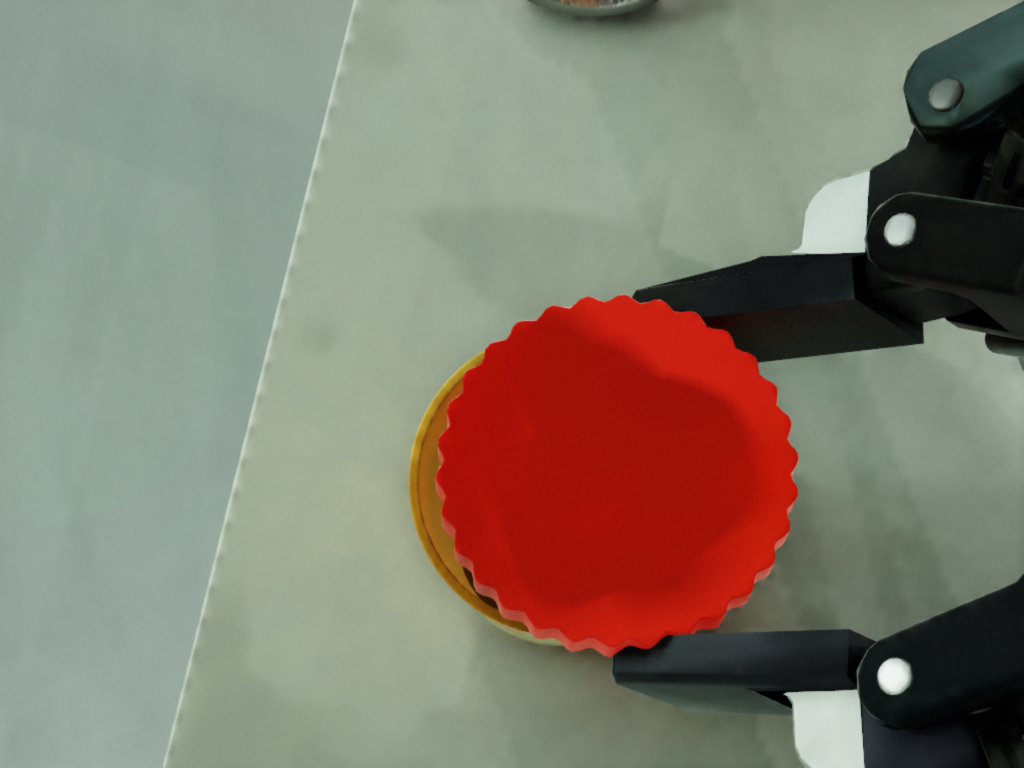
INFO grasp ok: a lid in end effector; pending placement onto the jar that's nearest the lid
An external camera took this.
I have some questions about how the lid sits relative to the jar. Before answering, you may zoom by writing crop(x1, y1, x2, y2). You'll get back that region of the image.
crop(370, 138, 1000, 768)
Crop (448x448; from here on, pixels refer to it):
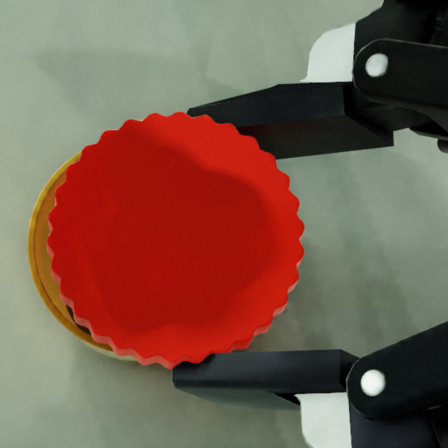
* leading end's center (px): (174, 243)
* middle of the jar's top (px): (138, 243)
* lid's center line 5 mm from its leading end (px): (175, 237)
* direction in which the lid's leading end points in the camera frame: [0.00, 0.28, 0.96]
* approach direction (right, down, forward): [0.00, 0.22, 0.98]
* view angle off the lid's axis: 14°
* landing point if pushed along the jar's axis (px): (172, 251)
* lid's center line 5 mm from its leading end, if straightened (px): (175, 238)
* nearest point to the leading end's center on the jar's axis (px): (139, 235)
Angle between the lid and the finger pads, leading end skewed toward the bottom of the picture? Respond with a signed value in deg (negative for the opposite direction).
-1
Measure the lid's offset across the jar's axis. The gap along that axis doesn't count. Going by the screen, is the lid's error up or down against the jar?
The error is down on the screen.
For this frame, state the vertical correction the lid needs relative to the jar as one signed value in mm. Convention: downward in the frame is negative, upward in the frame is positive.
+1.6 mm
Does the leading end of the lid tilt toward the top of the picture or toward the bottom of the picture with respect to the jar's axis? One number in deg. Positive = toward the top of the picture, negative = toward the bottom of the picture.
-3
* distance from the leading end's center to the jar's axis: 7.1 mm
